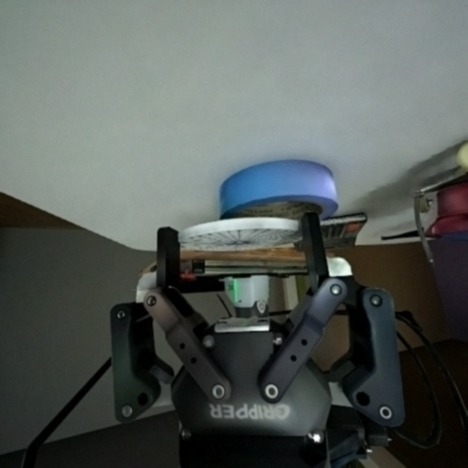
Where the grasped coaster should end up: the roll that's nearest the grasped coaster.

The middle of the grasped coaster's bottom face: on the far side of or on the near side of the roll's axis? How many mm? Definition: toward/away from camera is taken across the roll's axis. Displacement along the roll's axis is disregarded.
Can't tell exactly from this view: somewhere between 13.0 mm to the near side and 0.0 mm. A closer look or another angle would help.

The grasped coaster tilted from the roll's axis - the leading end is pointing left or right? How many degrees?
0.5 degrees left
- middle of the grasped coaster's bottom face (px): (240, 234)
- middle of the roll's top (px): (275, 218)
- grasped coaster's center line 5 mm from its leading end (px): (241, 239)
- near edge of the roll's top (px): (280, 195)
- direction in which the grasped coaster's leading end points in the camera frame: [-0.06, -0.98, 0.20]
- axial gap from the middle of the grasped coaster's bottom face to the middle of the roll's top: 13.2 mm
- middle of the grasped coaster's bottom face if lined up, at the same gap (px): (277, 232)
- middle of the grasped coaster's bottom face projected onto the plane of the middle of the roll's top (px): (240, 218)
